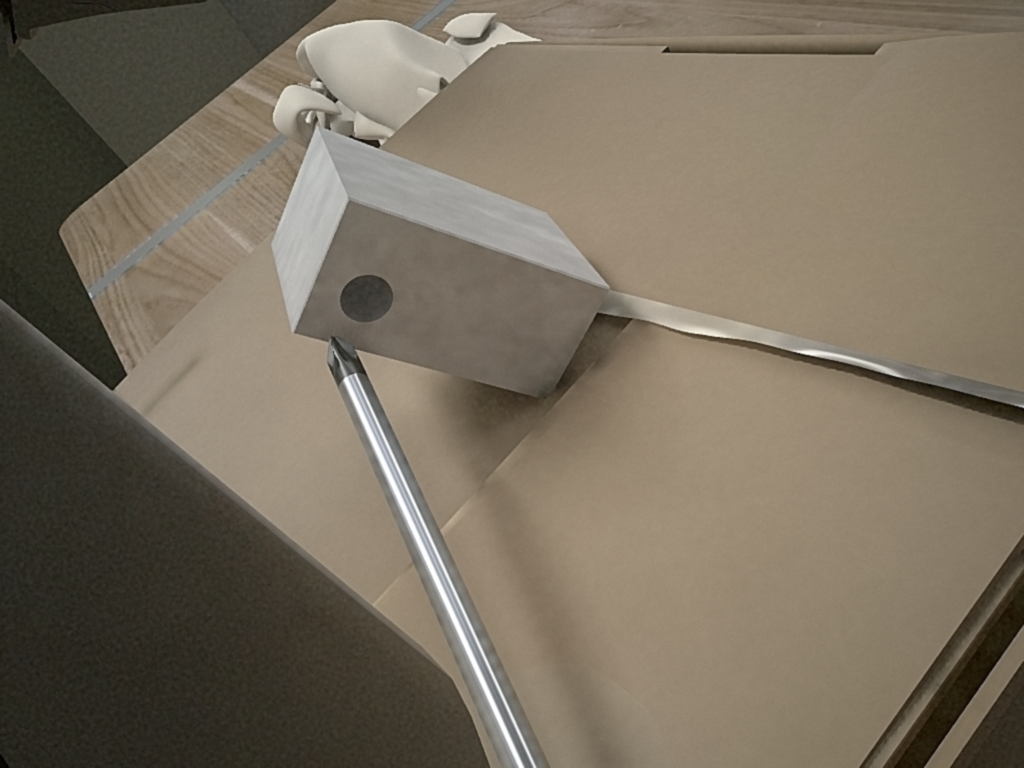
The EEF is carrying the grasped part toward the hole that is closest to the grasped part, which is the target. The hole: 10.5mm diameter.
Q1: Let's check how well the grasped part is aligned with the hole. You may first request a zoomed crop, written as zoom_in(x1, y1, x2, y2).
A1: zoom_in(190, 260, 380, 450)
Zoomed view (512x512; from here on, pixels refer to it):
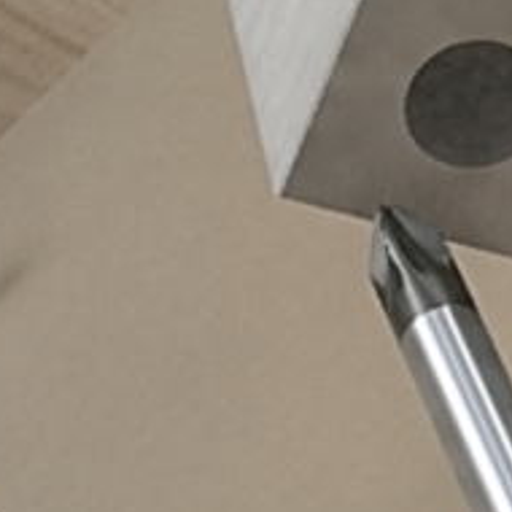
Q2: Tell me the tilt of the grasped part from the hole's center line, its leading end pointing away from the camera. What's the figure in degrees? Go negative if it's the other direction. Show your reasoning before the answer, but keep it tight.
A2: If it were straight, the grasped part would be seen about 31° from end-on
It's seen about 43° from end-on
Its back end leans 43 - 31 = 12° further from the camera, so its leading end points nearer to the camera
Answer: -12
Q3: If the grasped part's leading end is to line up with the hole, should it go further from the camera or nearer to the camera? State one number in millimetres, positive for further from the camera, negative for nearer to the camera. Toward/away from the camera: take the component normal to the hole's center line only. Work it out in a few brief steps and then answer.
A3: Leading end at [386, 210], hole at [476, 104]
Gap along the axis ≈ 2.6 mm
Pushed straight in, it lands at [380, 193]
Its miss has a component of 54.4 px further from the camera
Scale that way ≈ 11.89 px/mm
Offset = 54.4 / 11.89 = 4.6 mm
Answer: -4.6
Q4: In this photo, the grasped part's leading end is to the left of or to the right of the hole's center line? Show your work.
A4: Leading end at [386, 210], hole at [476, 104]
Gap along the axis ≈ 2.6 mm
Pushed straight in, it lands at [380, 193]
Its miss has a component of 119.4 px to the left
Scale that way ≈ 13.77 px/mm
Offset = 119.4 / 13.77 = 8.7 mm
Answer: left
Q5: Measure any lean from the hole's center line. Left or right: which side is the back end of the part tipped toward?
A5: Right
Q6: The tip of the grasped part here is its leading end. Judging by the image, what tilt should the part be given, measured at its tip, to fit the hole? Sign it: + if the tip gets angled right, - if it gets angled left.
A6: 4°
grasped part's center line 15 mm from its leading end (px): [447, 347]
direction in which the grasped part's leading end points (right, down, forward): [-0.40, -0.66, 0.63]
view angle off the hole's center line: 29°
